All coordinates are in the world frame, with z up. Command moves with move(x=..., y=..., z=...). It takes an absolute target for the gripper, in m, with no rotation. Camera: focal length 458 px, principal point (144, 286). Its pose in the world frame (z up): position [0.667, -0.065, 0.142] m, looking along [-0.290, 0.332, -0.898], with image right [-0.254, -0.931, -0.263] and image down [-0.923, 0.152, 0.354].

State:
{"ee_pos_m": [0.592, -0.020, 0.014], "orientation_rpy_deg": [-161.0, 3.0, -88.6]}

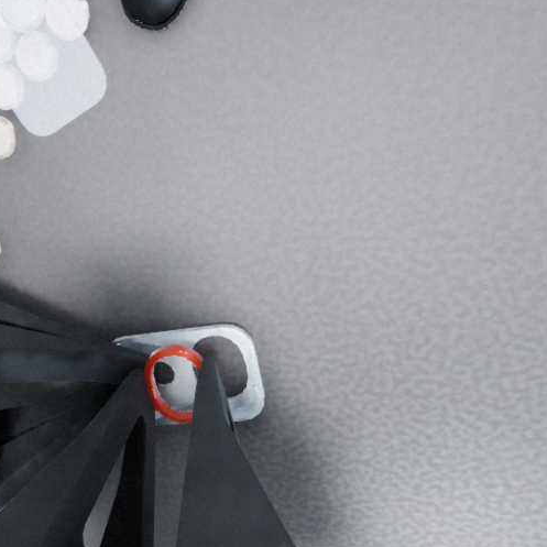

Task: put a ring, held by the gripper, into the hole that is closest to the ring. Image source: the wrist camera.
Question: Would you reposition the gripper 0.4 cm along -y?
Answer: move(x=0.592, y=-0.024, z=0.014)
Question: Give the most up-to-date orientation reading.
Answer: [-161.0, 3.0, -88.6]
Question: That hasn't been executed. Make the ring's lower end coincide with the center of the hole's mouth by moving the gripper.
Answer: move(x=0.590, y=-0.019, z=0.009)
